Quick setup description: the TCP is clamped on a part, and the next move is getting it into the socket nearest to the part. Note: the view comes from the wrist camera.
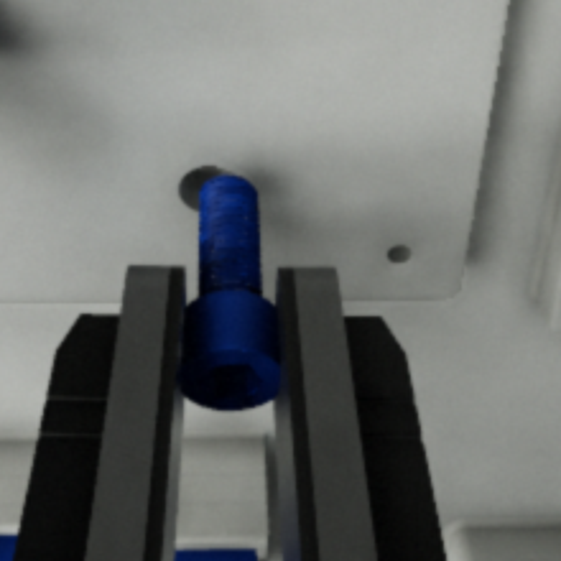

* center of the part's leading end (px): x=228, y=193
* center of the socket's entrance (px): x=210, y=190
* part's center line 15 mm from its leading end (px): x=229, y=284
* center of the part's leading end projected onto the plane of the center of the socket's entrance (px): x=228, y=166
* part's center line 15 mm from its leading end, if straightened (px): x=229, y=276
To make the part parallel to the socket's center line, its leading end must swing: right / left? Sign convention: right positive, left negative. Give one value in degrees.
0.0
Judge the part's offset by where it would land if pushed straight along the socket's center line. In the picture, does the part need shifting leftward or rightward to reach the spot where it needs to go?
It needs shifting leftward.
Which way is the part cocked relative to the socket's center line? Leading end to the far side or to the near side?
near side
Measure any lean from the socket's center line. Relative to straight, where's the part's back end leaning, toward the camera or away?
It's leaning away from the camera.
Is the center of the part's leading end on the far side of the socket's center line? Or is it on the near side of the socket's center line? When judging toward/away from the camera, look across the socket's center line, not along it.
near side
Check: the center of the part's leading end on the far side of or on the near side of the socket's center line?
near side
